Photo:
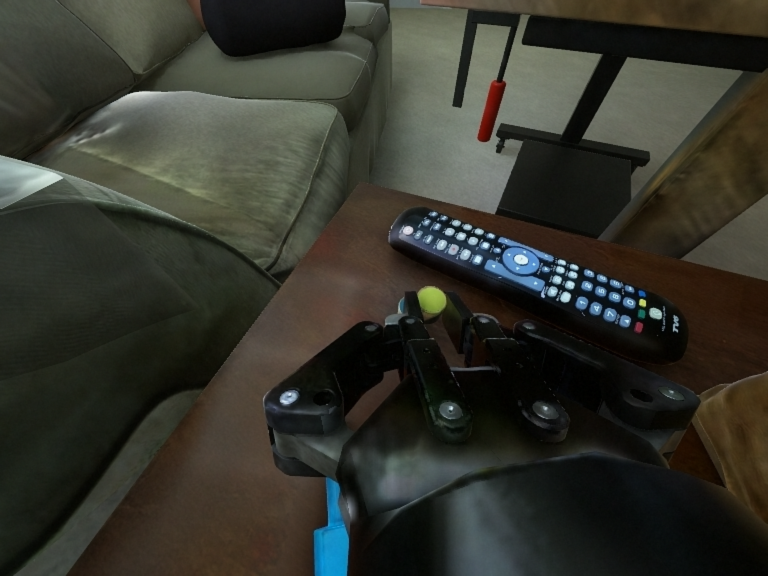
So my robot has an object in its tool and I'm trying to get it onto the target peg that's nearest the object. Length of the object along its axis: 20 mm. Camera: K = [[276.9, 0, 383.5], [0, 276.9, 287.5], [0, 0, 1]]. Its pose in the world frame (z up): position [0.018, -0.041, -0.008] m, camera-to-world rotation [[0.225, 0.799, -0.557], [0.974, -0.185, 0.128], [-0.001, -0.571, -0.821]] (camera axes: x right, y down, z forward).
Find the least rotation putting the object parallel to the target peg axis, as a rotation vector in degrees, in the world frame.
[-1, -8, 0]
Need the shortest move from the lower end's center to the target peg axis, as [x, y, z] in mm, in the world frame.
[-7.9, -7.6, 0.0]
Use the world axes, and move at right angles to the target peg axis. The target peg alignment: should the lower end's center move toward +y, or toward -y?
-y
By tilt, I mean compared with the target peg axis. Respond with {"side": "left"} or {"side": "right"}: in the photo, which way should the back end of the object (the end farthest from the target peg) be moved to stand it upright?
{"side": "left"}
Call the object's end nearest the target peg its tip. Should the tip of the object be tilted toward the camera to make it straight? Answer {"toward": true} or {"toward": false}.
{"toward": true}
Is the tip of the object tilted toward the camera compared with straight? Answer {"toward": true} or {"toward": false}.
{"toward": false}
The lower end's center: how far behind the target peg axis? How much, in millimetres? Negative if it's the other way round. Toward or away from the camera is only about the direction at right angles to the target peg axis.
-4
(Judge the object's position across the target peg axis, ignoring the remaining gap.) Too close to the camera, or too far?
Too close.
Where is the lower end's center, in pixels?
x=426, y=311
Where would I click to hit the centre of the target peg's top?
x=411, y=305
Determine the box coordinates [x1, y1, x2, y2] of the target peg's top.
[398, 294, 425, 317]
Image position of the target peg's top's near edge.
x=409, y=316
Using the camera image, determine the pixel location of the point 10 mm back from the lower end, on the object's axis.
x=429, y=305
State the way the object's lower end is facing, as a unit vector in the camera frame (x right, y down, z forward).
[-0.02, 0.45, 0.89]
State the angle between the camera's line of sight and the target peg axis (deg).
32
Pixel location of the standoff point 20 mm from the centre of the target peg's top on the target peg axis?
x=414, y=288
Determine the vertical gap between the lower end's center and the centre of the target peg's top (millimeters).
2
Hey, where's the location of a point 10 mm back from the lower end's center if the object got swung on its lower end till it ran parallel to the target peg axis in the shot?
x=428, y=303
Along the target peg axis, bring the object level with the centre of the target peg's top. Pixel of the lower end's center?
x=426, y=313
